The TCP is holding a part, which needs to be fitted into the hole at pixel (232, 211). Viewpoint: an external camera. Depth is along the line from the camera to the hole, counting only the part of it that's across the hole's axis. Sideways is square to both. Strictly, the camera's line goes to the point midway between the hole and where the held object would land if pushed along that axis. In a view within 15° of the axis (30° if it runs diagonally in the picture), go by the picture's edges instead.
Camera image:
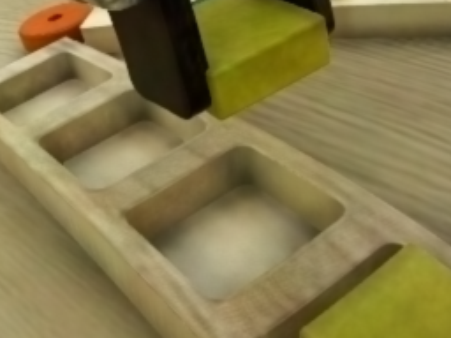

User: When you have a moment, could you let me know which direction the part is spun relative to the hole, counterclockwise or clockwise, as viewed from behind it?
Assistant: Clockwise
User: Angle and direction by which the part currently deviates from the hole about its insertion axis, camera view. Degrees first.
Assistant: 6° clockwise
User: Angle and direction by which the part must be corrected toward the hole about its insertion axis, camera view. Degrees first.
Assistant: 6° counterclockwise
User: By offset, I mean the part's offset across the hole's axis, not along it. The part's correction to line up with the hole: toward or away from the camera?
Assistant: Toward
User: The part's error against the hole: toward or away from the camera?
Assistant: Away
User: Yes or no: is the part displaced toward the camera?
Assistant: No
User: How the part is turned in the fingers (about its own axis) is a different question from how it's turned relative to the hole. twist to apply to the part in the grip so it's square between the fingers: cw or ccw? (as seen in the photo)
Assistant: ccw
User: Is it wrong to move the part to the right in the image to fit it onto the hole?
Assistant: Yes
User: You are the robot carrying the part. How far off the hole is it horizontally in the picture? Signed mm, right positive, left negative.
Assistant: +5.9 mm
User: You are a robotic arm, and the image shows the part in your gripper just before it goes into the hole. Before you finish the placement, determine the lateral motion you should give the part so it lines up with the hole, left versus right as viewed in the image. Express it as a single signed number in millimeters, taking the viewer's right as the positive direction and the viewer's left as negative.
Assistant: -5.9 mm
